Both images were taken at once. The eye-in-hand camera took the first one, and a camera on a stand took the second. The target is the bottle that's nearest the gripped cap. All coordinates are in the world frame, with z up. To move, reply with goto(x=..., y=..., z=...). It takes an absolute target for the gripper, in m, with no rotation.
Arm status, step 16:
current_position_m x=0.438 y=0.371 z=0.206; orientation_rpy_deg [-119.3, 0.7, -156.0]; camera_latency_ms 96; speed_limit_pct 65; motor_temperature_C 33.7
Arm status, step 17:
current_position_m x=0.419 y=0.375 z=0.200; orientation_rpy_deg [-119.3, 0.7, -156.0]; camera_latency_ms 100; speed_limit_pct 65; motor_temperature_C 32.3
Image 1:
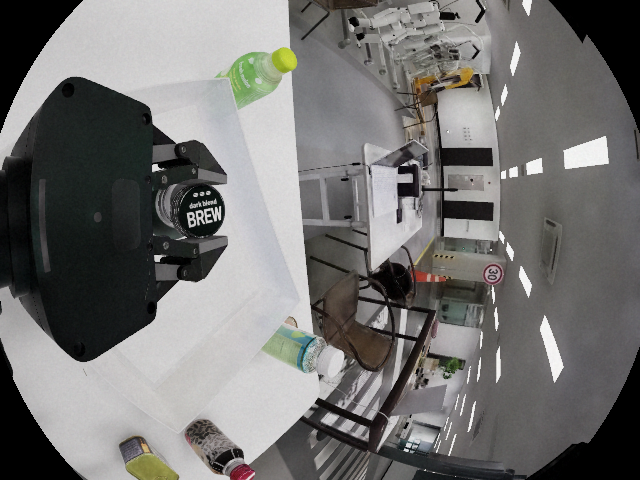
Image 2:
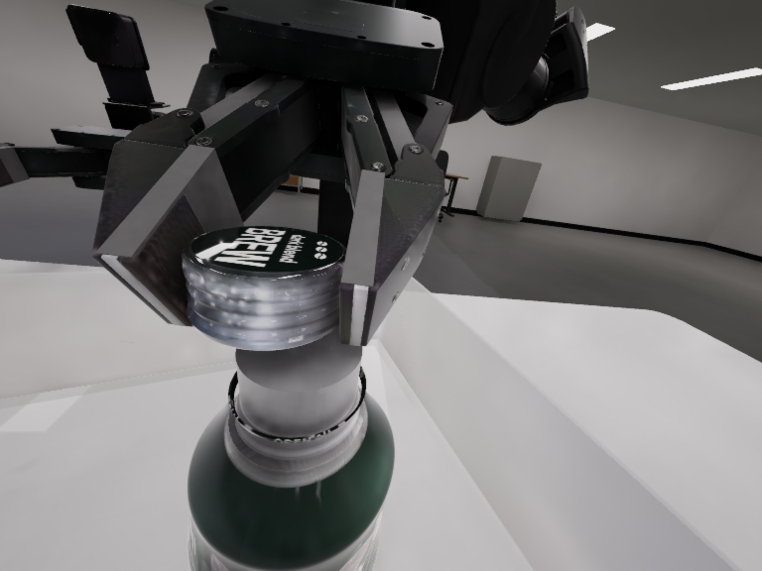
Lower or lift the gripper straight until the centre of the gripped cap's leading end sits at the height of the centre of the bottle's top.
goto(x=0.419, y=0.375, z=0.190)
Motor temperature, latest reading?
32.3 C
